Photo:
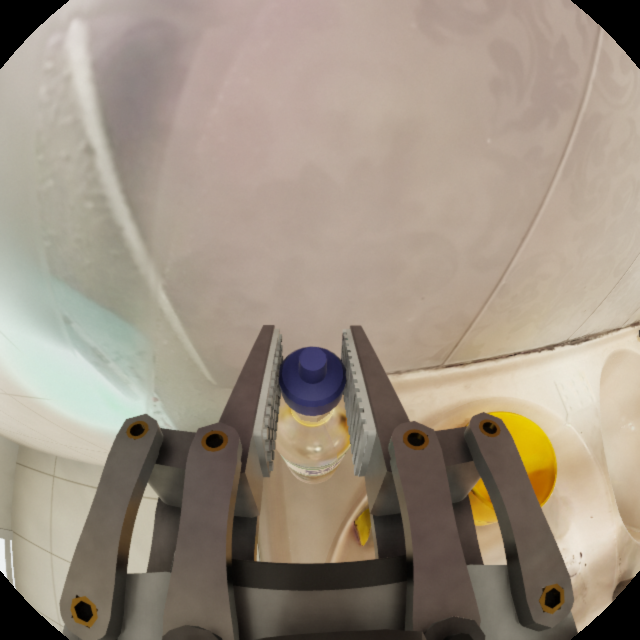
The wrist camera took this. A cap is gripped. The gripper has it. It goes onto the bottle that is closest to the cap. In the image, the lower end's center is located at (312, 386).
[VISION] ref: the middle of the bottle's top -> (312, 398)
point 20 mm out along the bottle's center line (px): (312, 380)
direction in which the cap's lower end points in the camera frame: [-0.03, 0.62, 0.79]
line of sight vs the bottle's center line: 22°
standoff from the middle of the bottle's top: 23 mm
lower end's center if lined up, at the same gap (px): (311, 378)
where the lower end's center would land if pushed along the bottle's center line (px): (312, 406)

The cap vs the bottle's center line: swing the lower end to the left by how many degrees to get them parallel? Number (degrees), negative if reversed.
-1

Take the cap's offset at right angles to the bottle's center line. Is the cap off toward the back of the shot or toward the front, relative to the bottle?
Toward the front
